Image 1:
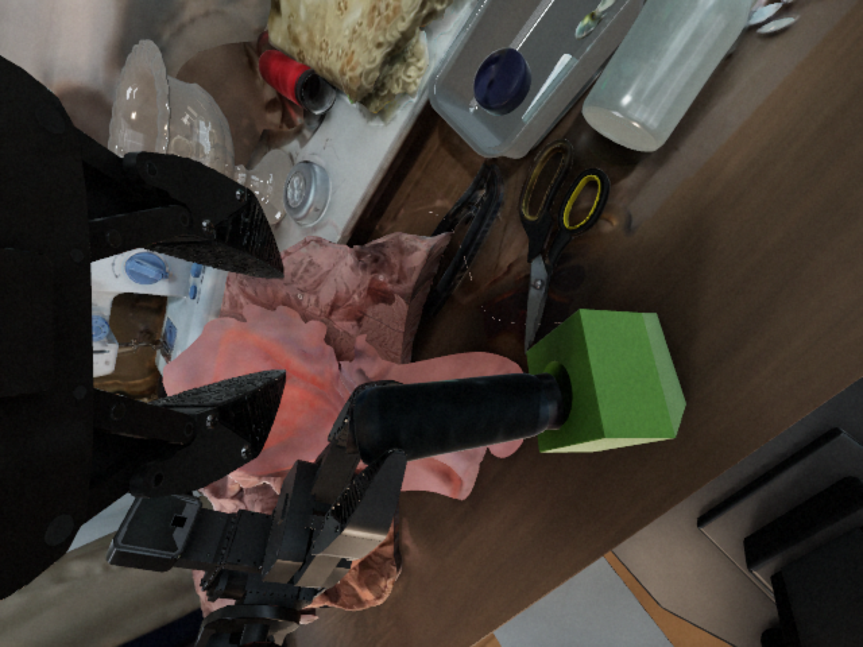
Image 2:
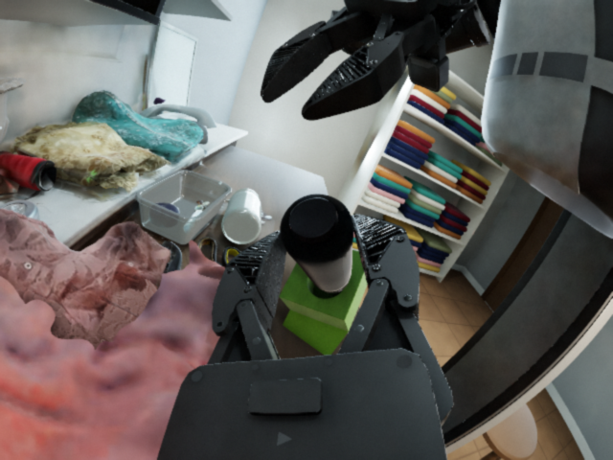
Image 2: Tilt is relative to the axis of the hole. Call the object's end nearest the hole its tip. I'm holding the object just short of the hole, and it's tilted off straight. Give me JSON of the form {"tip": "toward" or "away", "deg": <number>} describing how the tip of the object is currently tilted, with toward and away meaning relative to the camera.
{"tip": "away", "deg": 11}
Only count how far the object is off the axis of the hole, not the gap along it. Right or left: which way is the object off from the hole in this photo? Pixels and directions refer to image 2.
It's off to the right.
